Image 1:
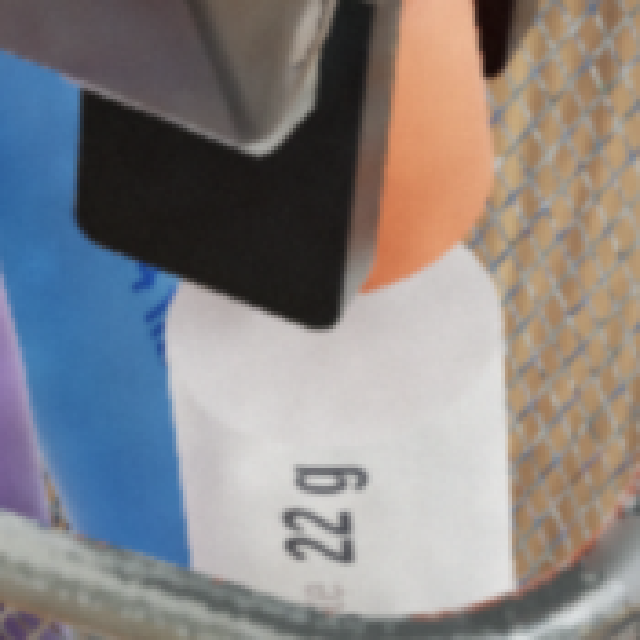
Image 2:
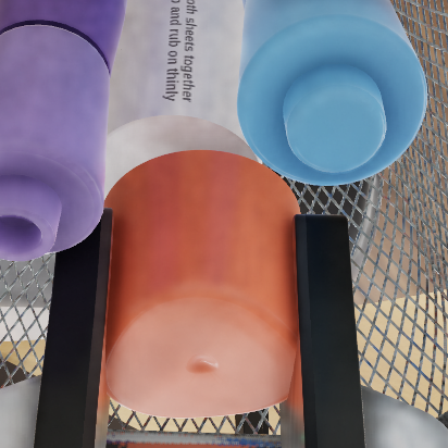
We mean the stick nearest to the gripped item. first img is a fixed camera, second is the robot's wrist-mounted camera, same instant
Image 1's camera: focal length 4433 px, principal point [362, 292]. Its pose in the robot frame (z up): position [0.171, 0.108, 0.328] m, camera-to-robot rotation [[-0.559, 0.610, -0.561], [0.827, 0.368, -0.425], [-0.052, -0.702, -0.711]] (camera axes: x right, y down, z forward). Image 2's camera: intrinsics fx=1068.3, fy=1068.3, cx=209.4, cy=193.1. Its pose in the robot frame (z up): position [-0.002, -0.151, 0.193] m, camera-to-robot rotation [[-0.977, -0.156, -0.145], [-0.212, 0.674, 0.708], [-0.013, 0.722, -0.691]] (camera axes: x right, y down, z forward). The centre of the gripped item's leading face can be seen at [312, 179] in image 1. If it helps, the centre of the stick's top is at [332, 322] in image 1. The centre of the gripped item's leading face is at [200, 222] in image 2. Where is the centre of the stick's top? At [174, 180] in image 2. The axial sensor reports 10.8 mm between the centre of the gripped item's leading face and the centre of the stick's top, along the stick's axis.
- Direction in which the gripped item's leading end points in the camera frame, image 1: [0.08, 0.73, 0.68]
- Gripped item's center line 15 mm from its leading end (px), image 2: [201, 305]
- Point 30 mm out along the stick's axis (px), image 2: [165, 347]
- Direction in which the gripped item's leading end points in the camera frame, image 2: [-0.01, -0.70, 0.72]
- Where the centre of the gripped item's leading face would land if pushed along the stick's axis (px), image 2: [202, 168]
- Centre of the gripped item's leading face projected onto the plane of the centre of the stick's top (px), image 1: [321, 278]

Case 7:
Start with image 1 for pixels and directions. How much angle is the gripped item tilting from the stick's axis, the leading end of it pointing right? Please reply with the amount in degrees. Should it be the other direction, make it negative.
1

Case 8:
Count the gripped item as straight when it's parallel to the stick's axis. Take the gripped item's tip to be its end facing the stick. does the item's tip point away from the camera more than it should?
no

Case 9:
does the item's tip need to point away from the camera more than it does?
yes

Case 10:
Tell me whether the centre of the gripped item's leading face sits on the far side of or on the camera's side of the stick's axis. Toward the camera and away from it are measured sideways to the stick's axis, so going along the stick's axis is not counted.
Far side

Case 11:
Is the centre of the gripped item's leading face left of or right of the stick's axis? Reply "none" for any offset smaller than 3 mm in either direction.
none

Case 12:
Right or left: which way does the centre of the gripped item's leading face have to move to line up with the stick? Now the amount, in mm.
0.6 mm right

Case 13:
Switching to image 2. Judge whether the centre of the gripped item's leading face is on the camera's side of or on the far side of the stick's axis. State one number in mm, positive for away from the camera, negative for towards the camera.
-2.8

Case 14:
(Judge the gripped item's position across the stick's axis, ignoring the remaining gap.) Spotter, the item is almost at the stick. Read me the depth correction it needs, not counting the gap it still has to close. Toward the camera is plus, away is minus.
-2.8 mm

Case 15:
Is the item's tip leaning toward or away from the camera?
It's leaning away from the camera.
